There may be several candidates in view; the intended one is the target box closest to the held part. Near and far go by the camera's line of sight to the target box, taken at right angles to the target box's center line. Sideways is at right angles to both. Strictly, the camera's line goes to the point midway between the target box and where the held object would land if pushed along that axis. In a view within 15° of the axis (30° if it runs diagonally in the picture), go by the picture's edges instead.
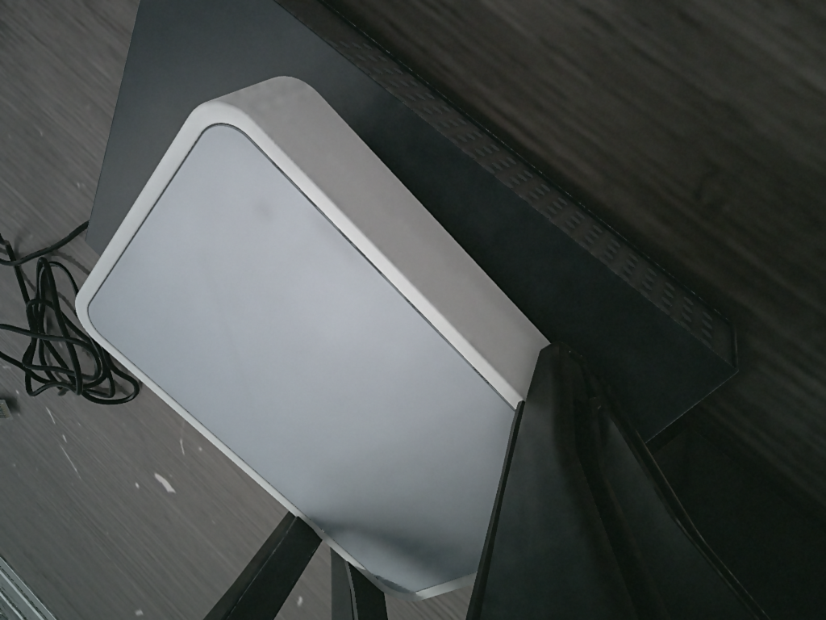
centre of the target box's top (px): (323, 289)
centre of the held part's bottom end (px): (371, 348)
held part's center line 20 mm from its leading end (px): (334, 406)
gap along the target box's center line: 12.2 mm
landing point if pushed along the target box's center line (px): (397, 328)

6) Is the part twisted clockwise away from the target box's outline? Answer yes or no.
Yes

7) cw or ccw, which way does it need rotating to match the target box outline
ccw

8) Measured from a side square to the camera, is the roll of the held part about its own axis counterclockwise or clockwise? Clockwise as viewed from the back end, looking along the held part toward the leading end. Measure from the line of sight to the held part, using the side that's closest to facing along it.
clockwise

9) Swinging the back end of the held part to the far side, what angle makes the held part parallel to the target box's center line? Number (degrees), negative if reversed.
0.8

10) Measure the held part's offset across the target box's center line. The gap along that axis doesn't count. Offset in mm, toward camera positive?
12.9 mm

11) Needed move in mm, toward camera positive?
-12.9 mm

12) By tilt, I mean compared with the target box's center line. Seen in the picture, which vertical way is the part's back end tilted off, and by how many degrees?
Down, 12.7°

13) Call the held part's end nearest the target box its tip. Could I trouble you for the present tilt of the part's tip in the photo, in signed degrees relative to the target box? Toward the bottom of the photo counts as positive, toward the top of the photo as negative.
-12.7°
